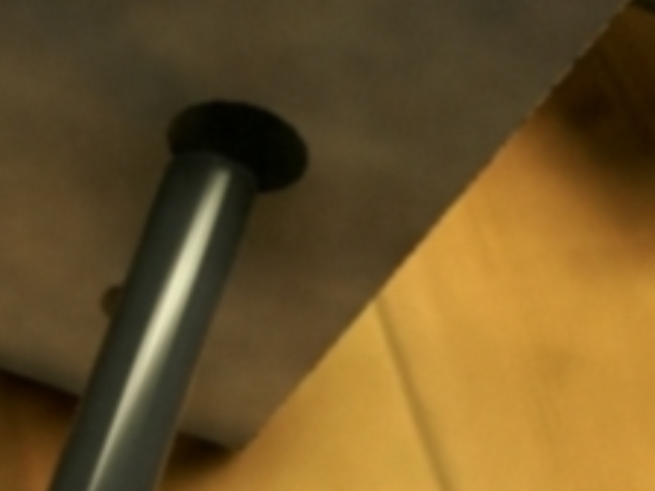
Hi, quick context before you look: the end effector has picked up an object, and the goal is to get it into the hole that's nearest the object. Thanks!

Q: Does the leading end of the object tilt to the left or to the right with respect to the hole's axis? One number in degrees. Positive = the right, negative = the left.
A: 3
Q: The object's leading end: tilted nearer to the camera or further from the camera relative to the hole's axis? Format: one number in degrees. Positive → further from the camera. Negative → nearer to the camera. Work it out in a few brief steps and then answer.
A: If it were straight, the object would be seen about 52° from end-on
It's seen about 66° from end-on
Its tail end leans 66 - 52 = 14° further from the camera, so its leading end points nearer to the camera
Final answer: -14
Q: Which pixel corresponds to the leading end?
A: [216, 167]
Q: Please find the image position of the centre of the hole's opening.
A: [236, 149]
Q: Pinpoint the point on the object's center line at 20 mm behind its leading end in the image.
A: [163, 319]
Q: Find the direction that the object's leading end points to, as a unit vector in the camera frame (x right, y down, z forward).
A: [0.33, -0.90, 0.28]
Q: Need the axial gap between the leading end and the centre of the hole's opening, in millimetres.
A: 2.9
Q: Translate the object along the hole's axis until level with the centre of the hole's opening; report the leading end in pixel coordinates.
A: [222, 148]
